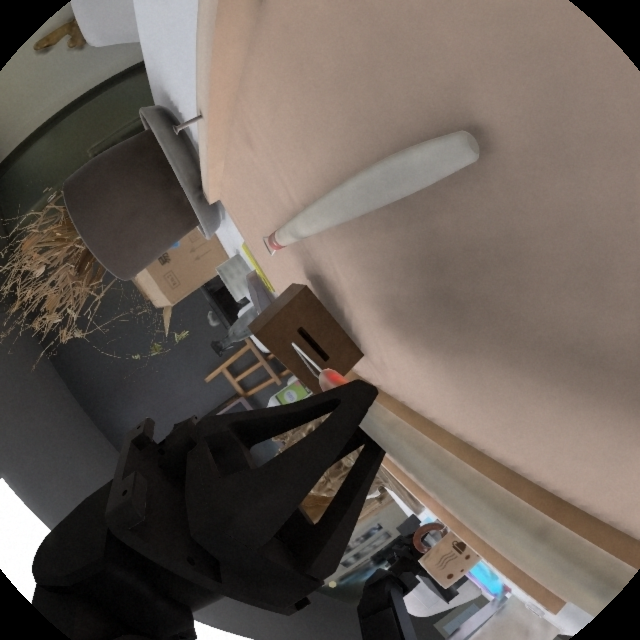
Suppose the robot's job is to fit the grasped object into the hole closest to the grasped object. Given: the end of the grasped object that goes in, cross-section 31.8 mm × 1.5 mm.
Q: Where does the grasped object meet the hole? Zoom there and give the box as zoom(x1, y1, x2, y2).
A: zoom(240, 280, 350, 390)
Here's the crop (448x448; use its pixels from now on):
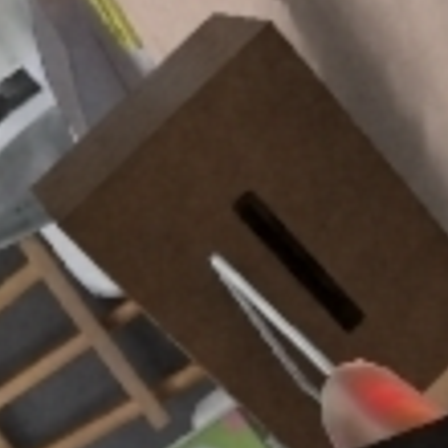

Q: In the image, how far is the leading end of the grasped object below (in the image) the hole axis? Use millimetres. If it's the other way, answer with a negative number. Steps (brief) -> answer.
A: Leading end at (254, 317), hole at (301, 263)
Gap along the axis ≈ 0.8 mm
Pushed straight in, it lands at (253, 316)
Its miss has a component of 47.4 px down in the image
Scale that way ≈ 5.3 px/mm
Offset = 47.4 / 5.3 = 8.9 mm
Answer: +8.9

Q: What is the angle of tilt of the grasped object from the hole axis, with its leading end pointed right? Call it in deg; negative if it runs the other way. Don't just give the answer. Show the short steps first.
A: Leading end at (254, 317)
30 mm back along its center line: (316, 372)
If it were straight, that would be at (317, 372)
The difference has a component of 0.9 px left
At about 6.01 px/mm, that's 0.9 / 6.01 = 0.1 mm
Its back end leans asin(0.1 / 30) = 0° that way
Answer: 0

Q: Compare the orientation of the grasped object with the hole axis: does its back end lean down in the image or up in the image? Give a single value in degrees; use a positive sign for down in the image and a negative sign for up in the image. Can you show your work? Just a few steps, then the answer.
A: Leading end at (254, 317)
30 mm back along its center line: (316, 372)
If it were straight, that would be at (317, 372)
The difference has a component of 0.7 px up in the image
At about 5.97 px/mm, that's 0.7 / 5.97 = 0.1 mm
Its back end leans asin(0.1 / 30) = 0° that way
Answer: 0

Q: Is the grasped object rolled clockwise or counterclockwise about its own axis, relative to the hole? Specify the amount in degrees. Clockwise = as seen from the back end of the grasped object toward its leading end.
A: Clockwise, 8°

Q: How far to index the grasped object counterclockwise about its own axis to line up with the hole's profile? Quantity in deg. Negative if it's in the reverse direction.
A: +8
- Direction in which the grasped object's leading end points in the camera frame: [-0.37, -0.16, 0.91]
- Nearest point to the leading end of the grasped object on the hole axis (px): (302, 264)
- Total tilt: 0°
